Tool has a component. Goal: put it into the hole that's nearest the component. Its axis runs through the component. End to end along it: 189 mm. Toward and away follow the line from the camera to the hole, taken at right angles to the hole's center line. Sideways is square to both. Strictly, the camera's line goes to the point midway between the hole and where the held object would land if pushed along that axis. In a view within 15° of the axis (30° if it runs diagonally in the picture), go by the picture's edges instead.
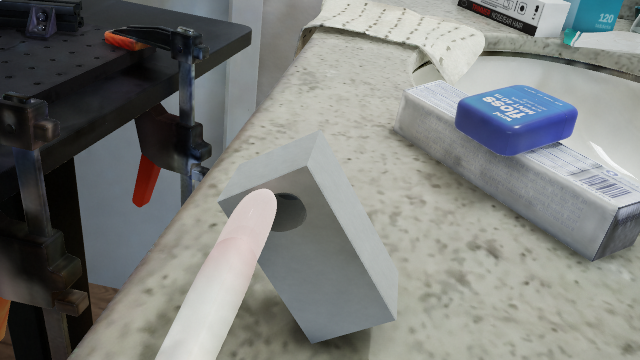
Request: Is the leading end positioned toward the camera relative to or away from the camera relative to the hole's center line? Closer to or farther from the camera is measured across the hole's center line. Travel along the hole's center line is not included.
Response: Toward
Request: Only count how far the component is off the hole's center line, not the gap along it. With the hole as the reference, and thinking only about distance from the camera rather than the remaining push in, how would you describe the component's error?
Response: Closer to the camera than the target
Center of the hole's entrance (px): (281,212)
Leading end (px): (263,196)
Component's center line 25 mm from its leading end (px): (237,248)
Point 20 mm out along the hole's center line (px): (264,253)
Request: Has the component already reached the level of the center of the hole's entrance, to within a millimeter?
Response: Yes
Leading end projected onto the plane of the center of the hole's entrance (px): (263,195)
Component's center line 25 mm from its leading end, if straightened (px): (238,247)
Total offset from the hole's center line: 7 mm
